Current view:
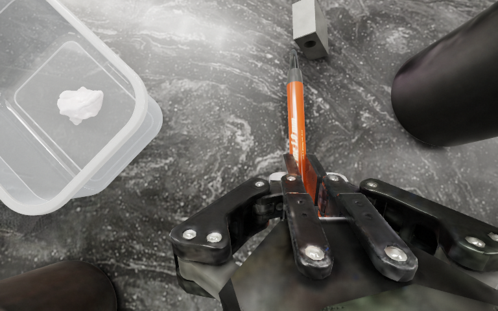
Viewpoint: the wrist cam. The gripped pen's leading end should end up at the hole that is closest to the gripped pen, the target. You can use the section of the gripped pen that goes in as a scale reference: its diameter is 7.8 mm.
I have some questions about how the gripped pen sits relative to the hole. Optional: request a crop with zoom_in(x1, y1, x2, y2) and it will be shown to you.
zoom_in(240, 10, 340, 110)
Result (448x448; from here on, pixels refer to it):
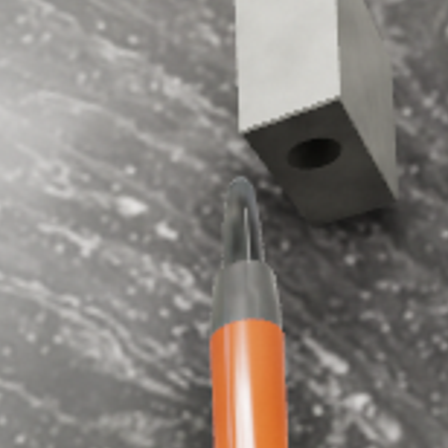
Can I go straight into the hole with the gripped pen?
Not yet. Tilt the gripped pen's rear end 11° away from the camera, pivoting on its leading end. Move the gripped pen 15 mm right and 6 mm away from the camera. Then slide it straight in.
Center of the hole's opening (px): (313, 154)
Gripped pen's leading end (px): (239, 179)
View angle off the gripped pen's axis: 50°
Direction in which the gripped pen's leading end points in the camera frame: [0.02, -0.96, 0.27]
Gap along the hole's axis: 7 mm
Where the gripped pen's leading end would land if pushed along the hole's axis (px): (238, 148)
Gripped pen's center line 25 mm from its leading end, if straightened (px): (243, 300)
